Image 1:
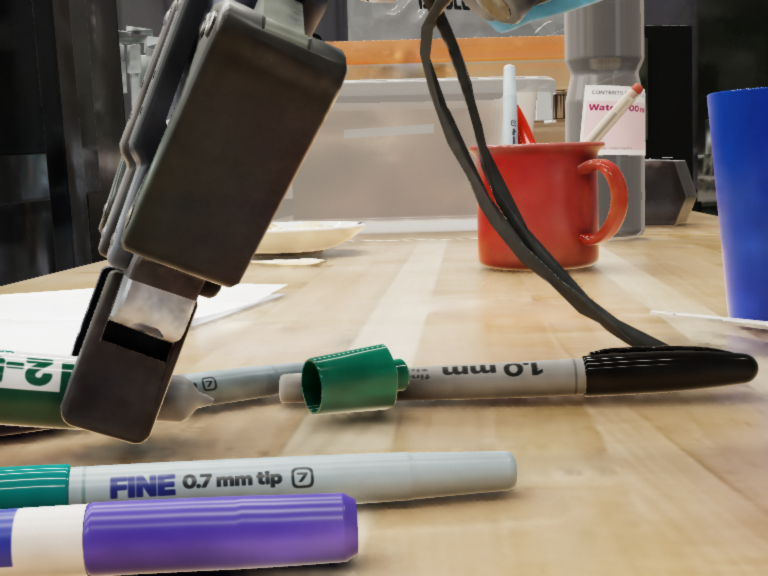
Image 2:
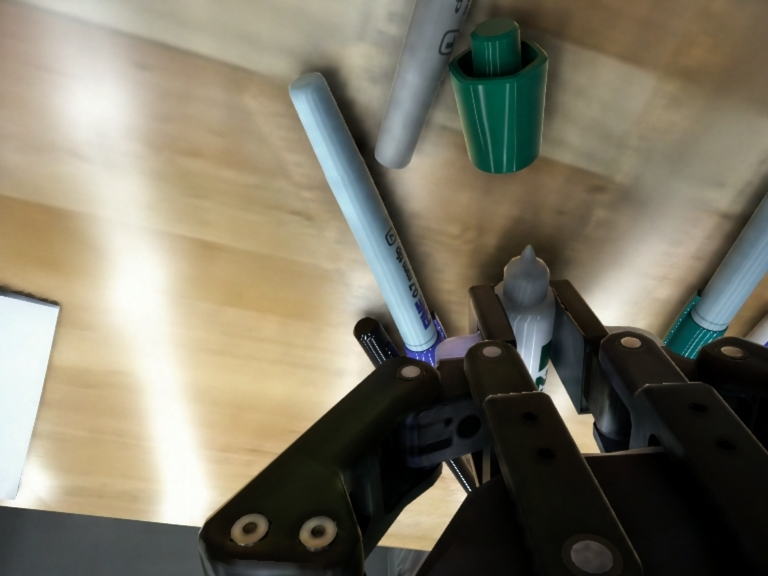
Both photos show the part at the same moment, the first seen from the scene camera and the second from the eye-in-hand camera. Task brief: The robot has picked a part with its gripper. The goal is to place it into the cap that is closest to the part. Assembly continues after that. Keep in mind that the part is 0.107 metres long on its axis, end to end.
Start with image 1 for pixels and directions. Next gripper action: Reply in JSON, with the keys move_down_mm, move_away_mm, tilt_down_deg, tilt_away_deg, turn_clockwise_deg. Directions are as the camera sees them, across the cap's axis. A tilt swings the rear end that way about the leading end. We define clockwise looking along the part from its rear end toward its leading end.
{"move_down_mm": -0.9, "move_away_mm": 4.7, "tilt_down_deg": 11, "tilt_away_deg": -6, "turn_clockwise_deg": 0}
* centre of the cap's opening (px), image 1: [311, 386]
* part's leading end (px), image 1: [213, 401]
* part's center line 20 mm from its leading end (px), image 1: [134, 394]
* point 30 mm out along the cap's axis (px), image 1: [204, 398]
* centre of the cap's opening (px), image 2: [504, 153]
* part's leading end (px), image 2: [529, 245]
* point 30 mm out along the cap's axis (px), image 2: [510, 251]
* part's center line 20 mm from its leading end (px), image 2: [522, 307]
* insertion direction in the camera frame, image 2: [-0.20, -0.68, -0.70]
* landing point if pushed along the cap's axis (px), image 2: [526, 149]
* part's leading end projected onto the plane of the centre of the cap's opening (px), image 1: [318, 389]
